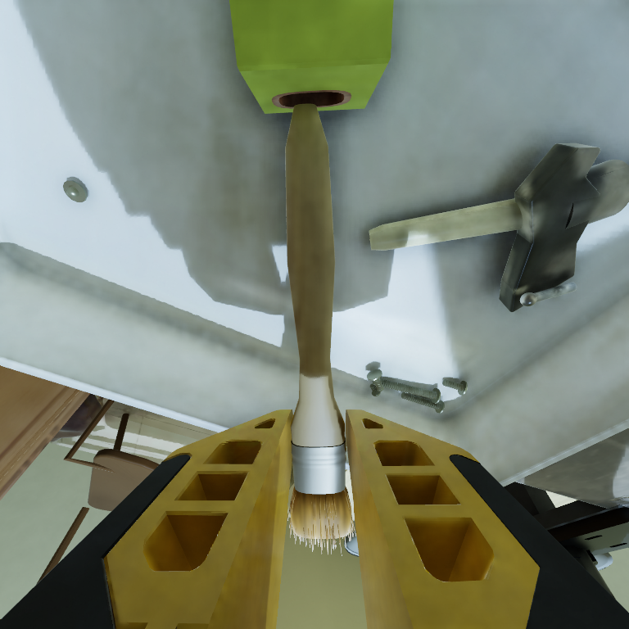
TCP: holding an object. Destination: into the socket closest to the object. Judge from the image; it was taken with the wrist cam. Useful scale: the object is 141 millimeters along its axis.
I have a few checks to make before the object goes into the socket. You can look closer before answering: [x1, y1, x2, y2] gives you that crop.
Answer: [190, 80, 420, 310]
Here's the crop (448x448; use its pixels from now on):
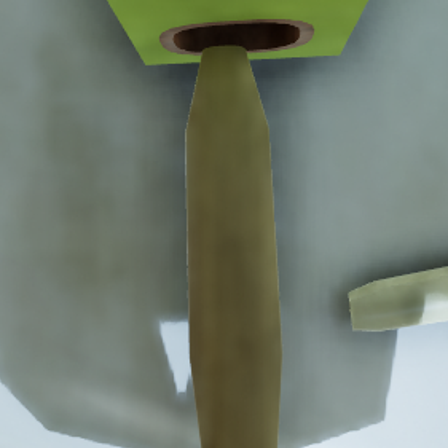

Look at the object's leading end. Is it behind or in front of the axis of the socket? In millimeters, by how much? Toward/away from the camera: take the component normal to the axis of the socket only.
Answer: in front, 3 mm

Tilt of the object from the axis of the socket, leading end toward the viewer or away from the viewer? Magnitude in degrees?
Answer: away, 4°

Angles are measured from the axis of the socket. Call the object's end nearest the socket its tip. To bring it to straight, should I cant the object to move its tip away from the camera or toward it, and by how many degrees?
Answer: Tip toward the camera, 4°

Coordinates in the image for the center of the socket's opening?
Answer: (236, 38)

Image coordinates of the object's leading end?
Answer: (224, 53)

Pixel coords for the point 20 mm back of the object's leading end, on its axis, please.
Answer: (231, 241)

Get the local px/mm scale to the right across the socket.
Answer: 8.5

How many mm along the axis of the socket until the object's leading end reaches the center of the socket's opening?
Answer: 2 mm

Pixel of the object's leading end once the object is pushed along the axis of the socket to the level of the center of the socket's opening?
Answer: (223, 31)
